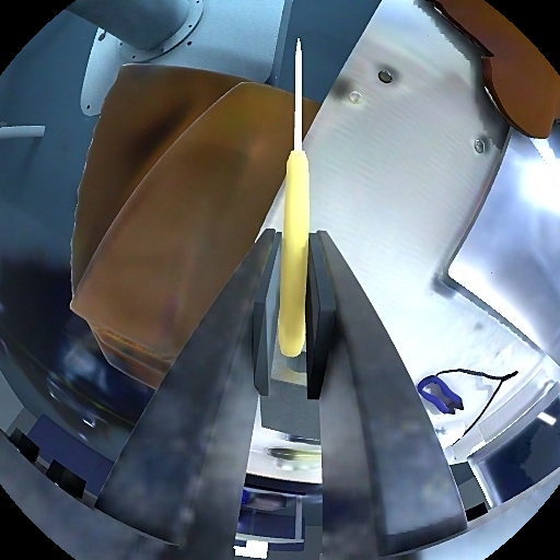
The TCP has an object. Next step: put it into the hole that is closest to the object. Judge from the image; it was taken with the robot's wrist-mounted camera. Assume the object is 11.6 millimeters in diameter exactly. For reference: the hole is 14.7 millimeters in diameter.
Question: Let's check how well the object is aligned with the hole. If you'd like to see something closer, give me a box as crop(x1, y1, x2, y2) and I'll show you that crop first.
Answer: crop(200, 260, 320, 380)
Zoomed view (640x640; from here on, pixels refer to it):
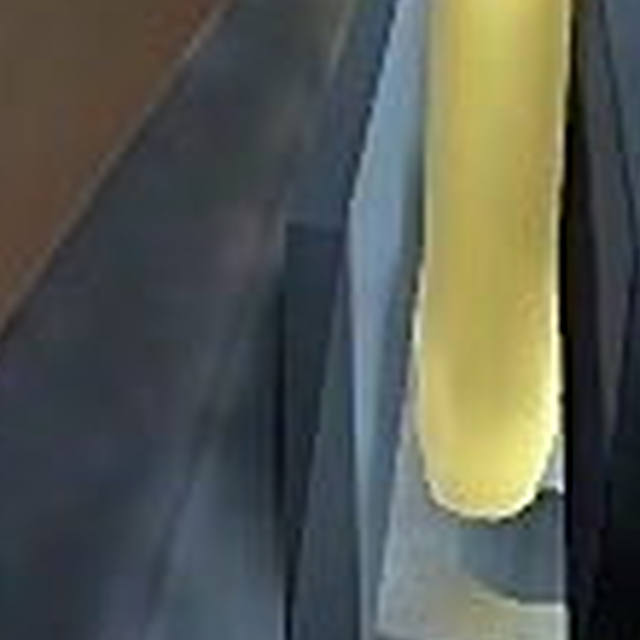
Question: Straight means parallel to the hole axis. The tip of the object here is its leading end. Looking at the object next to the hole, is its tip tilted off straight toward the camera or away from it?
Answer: Its tip is tilted off toward the camera.
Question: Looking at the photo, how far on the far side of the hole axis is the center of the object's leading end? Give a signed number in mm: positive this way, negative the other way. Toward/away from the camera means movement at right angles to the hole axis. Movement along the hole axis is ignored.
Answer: +1.3
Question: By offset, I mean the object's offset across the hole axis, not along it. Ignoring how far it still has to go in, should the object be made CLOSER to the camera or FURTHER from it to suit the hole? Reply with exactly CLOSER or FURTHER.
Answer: CLOSER
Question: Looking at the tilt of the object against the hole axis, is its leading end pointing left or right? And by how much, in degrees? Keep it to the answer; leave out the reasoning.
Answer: 1 degree right
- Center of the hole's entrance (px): [538, 543]
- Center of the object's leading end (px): [482, 501]
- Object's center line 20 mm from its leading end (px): [491, 305]
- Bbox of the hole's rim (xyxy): [454, 488, 622, 603]
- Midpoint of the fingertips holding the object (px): [503, 31]
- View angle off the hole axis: 46 degrees
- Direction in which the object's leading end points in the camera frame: [-0.01, 0.92, 0.40]
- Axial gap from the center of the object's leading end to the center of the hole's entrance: 3.2 mm
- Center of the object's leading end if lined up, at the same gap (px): [541, 516]
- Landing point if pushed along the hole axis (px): [480, 528]
